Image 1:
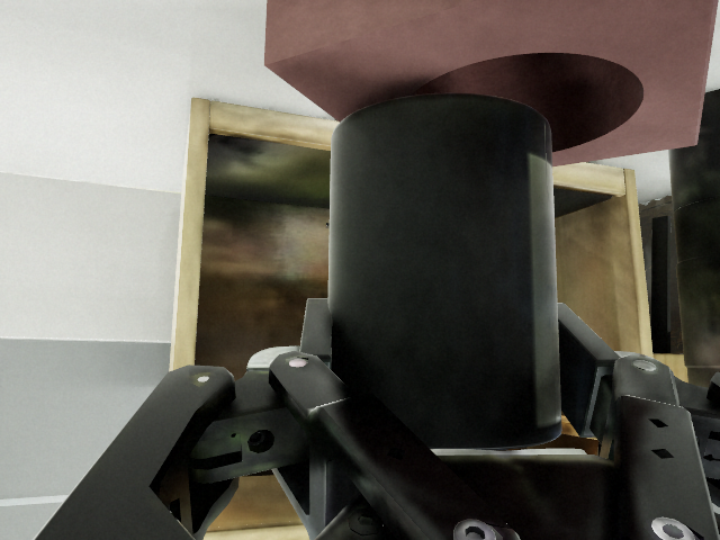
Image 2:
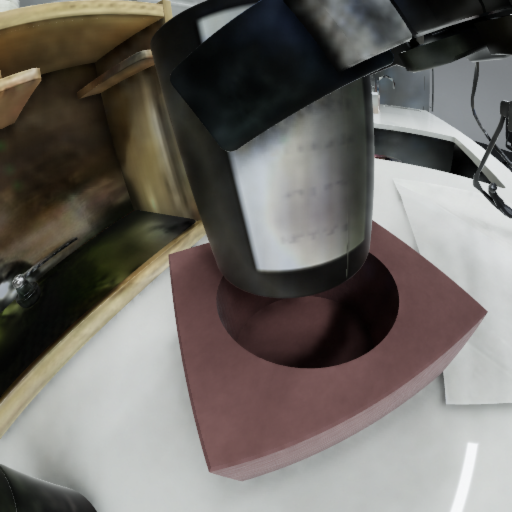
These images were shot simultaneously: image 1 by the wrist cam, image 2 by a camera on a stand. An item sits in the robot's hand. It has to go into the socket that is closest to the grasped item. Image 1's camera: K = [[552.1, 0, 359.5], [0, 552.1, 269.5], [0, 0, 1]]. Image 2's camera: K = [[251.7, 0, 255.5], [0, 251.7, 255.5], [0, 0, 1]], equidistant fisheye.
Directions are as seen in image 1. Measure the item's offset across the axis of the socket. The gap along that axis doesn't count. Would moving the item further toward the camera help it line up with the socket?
Yes

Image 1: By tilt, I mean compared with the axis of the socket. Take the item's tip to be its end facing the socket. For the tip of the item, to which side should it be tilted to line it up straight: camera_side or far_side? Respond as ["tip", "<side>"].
["tip", "far_side"]

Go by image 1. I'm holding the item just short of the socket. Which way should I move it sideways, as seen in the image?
Right.

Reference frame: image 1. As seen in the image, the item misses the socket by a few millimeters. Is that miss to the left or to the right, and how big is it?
To the left, 21.6 mm
